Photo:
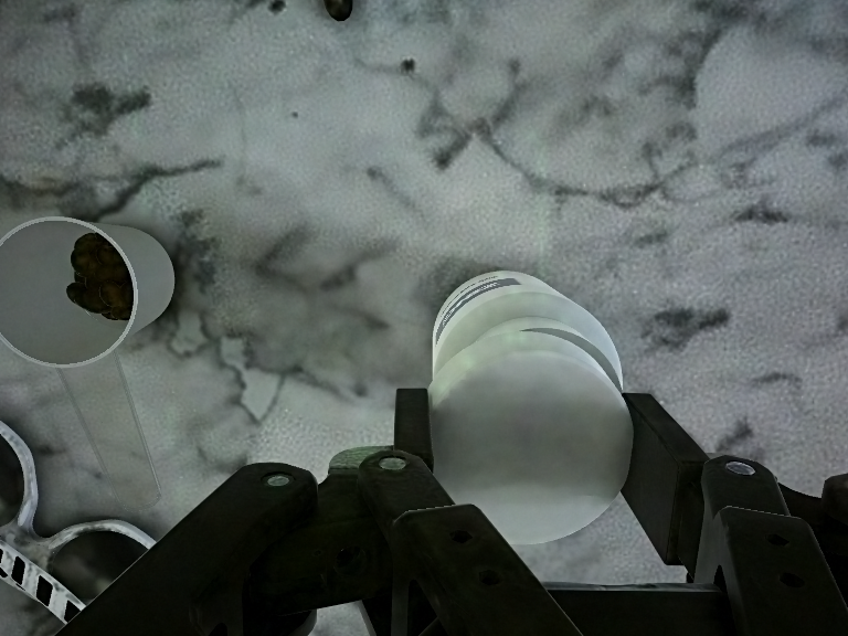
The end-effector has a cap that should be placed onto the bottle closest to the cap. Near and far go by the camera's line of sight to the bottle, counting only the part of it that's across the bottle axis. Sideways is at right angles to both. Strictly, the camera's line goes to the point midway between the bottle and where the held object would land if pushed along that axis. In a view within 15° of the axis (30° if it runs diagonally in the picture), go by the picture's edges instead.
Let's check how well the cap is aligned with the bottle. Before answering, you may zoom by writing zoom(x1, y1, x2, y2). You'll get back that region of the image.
zoom(330, 280, 670, 620)
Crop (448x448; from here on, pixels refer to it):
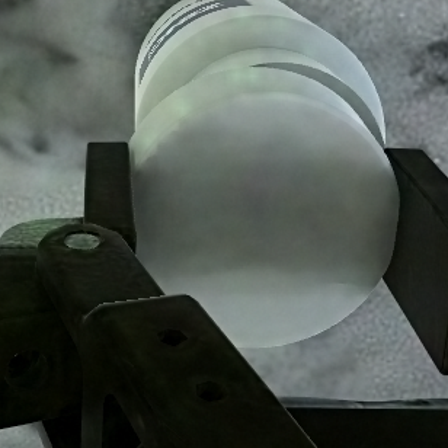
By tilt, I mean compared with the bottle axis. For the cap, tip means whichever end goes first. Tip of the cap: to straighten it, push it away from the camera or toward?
Away
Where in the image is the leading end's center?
(248, 192)
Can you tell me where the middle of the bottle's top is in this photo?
(276, 170)
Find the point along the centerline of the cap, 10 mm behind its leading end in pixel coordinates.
(257, 217)
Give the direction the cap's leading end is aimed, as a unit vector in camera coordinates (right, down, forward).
[-0.04, -0.28, 0.96]
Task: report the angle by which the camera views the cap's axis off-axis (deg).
26°
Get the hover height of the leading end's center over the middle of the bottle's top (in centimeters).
0.81 cm
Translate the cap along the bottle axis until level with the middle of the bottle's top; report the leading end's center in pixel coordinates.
(243, 179)
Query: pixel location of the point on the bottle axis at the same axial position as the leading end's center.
(283, 183)
